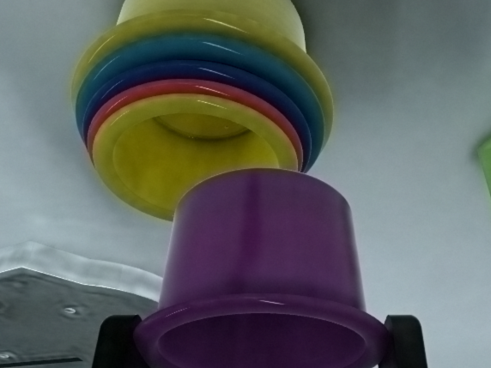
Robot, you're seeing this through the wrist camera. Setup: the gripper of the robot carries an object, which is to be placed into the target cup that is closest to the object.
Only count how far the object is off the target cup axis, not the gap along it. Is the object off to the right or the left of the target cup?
It's off to the right.
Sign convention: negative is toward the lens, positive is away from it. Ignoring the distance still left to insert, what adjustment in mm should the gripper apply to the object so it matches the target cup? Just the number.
16.3
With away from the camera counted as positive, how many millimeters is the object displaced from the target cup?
-16.3 mm
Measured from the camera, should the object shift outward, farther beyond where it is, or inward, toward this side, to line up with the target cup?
Outward
